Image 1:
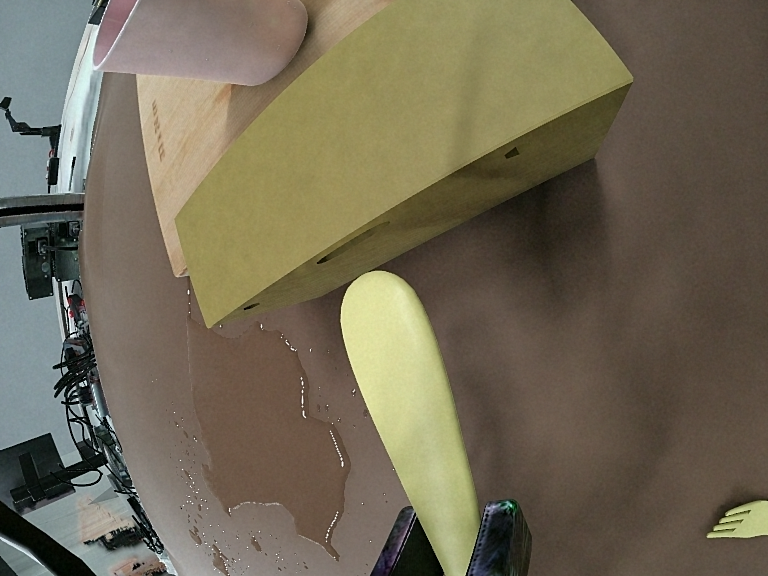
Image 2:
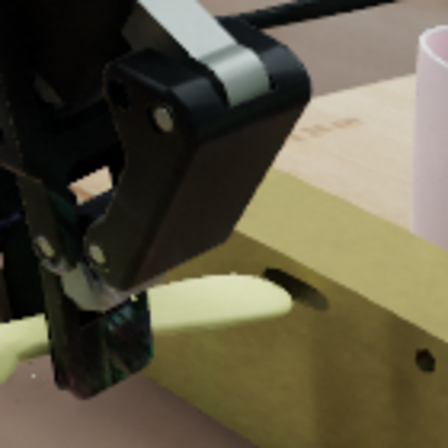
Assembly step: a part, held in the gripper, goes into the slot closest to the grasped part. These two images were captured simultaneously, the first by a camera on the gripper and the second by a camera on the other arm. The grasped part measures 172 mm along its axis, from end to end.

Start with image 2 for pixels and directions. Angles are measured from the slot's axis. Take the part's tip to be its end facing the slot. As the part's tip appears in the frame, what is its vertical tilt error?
Tip tilted down

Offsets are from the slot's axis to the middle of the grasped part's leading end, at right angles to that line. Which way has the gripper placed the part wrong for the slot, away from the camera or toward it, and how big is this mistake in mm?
Toward the camera, 2.6 mm.

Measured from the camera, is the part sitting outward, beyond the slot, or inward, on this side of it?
Inward

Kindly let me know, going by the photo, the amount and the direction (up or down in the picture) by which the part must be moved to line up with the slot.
Down, 0.9 mm

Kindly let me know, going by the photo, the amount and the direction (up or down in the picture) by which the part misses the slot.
Up, 0.9 mm

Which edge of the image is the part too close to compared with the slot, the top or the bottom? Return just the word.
top

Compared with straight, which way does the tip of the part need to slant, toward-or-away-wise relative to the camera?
Toward the camera
